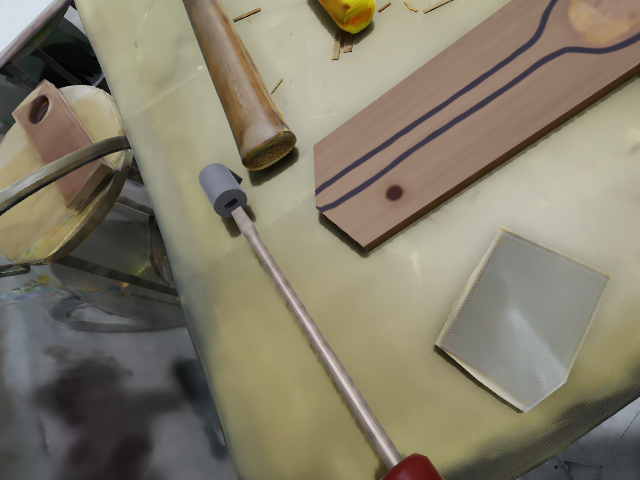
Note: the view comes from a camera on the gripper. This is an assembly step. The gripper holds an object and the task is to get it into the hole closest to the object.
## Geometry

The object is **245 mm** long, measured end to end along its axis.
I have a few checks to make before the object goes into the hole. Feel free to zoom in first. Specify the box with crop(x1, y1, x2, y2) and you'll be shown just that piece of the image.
crop(190, 160, 290, 260)
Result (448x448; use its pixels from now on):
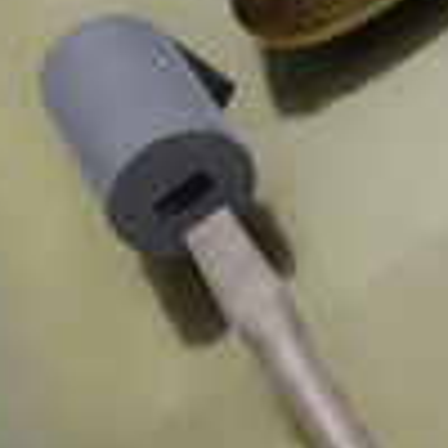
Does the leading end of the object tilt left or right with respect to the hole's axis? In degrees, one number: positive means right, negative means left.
0
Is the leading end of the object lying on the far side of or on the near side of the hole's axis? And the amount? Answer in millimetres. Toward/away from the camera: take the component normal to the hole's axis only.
near side, 2 mm
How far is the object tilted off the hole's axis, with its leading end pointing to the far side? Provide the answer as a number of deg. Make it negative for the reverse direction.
+1
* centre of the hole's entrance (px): [184, 195]
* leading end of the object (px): [206, 223]
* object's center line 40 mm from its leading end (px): [327, 416]
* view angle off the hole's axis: 40 degrees
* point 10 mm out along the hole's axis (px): [210, 238]
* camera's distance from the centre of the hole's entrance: 22.3 cm
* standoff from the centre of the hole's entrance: 9 mm
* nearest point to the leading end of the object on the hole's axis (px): [209, 235]
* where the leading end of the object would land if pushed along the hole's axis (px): [181, 184]
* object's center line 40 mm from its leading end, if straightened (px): [329, 419]
